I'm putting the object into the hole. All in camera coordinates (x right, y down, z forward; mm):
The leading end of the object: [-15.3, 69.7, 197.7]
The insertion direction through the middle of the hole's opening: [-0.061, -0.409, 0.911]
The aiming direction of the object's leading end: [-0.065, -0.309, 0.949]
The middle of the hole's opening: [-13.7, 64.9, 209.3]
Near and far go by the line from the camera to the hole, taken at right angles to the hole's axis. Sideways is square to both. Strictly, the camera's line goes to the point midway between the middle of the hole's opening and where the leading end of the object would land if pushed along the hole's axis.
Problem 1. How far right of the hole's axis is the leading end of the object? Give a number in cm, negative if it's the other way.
-0.24
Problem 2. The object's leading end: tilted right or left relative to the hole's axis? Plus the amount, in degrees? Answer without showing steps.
0 degrees
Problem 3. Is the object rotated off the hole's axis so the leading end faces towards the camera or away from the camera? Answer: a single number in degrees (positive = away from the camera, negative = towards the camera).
6
